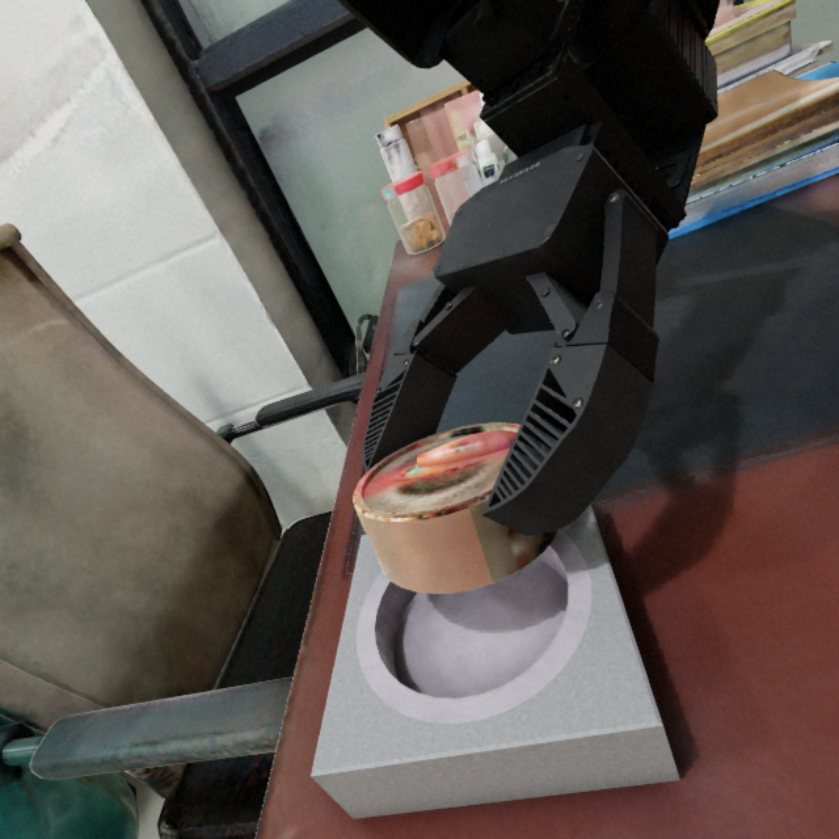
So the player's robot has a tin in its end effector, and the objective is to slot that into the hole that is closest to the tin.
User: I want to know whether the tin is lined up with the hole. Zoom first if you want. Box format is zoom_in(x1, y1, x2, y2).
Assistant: zoom_in(260, 350, 740, 830)
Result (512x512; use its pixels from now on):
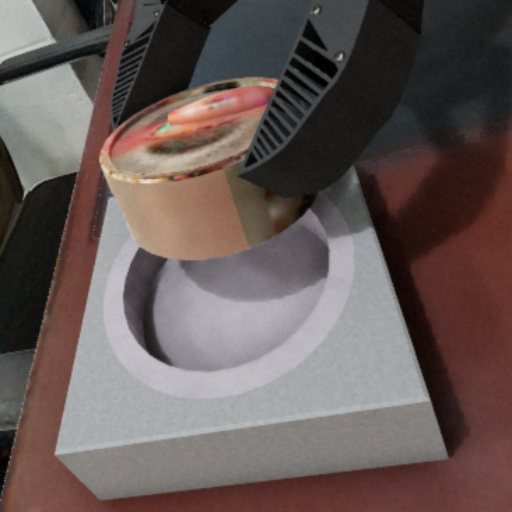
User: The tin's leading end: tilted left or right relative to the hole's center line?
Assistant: Left
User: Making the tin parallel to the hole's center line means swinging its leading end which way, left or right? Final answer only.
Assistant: Right
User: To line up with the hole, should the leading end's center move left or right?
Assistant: Left
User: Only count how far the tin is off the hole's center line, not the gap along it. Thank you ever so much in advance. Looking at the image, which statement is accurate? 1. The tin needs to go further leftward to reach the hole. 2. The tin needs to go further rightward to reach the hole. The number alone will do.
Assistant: 1
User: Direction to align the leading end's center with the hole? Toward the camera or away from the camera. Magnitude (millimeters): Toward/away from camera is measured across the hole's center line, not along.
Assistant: Toward, 22.0 mm
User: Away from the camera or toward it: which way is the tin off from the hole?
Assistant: away
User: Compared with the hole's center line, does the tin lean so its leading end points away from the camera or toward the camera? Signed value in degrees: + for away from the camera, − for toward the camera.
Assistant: -11
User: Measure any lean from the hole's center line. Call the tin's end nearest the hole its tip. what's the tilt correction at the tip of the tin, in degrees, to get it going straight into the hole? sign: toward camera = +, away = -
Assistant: -11°
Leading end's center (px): [222, 195]
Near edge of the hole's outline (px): [263, 356]
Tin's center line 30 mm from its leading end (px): [200, 127]
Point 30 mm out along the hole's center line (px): [190, 208]
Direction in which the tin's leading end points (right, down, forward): [0.31, 0.90, 0.29]
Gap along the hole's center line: 9.4 mm
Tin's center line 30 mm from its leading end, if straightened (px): [195, 138]
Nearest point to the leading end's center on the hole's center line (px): [212, 248]
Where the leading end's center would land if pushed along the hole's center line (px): [230, 211]
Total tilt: 13°
